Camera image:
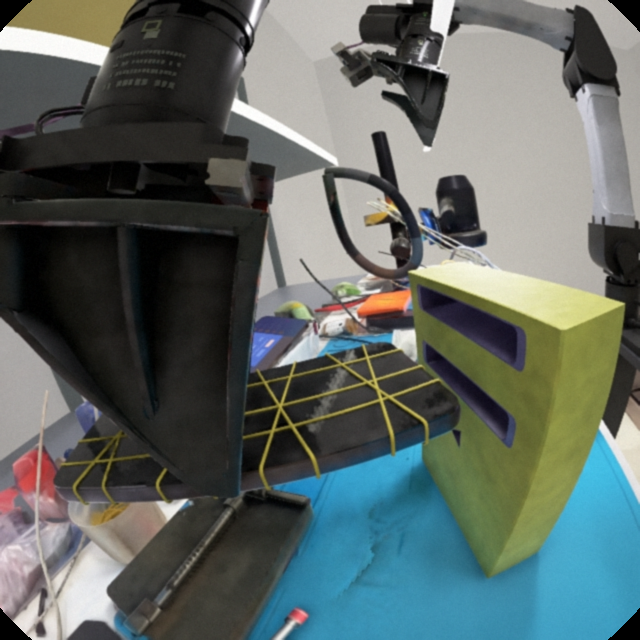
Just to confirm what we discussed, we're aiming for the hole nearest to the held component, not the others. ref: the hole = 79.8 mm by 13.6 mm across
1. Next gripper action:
Swing the held component's back end 2° toward the top of the picture and 5° away from the viewer, pivoting on its leading end. Shift the held component 9.7 mm toward the bottom of the picture and 6.1 mm away from the viewer. Then guide it straight in.
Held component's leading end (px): (422, 372)
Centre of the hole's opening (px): (459, 383)
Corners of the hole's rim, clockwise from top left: (425, 341), (510, 415), (505, 443), (426, 362)
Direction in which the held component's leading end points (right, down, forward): [0.97, -0.23, 0.12]
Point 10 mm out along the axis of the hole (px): (440, 388)
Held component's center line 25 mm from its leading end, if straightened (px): (368, 386)
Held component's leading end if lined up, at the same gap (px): (423, 394)
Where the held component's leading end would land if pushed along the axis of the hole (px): (458, 361)
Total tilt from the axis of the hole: 5°
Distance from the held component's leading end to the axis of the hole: 11.4 mm
